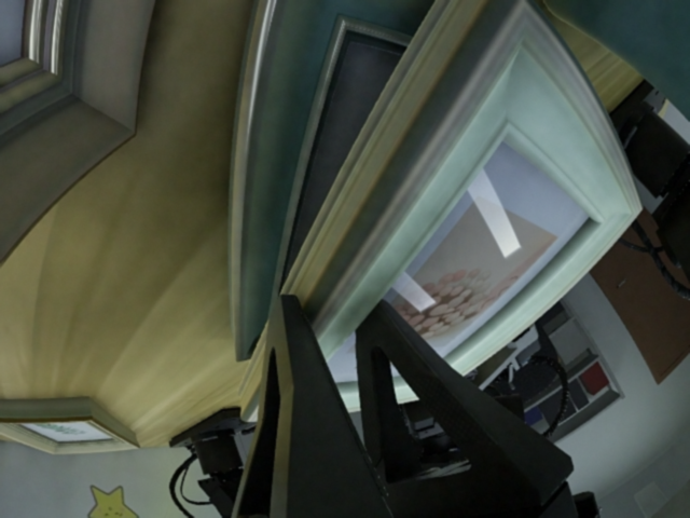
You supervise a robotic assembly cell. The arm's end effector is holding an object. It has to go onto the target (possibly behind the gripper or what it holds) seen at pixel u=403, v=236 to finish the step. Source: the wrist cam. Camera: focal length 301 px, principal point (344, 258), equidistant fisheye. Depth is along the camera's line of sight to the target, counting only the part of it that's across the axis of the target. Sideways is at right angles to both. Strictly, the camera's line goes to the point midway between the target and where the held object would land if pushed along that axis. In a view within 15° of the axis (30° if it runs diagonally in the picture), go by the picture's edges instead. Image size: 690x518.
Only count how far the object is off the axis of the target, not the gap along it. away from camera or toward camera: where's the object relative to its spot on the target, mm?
away from camera, 17.5 mm
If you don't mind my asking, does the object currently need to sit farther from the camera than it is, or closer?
closer
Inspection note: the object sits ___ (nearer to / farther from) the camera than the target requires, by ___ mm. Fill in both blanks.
Farther from, 17.5 mm
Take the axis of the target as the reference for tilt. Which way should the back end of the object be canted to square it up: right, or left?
It should be canted right.
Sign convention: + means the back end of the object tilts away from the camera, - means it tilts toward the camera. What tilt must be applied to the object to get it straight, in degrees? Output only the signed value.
+11
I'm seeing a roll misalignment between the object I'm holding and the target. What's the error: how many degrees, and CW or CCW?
11° CW
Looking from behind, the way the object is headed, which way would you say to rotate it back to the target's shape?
Counterclockwise.
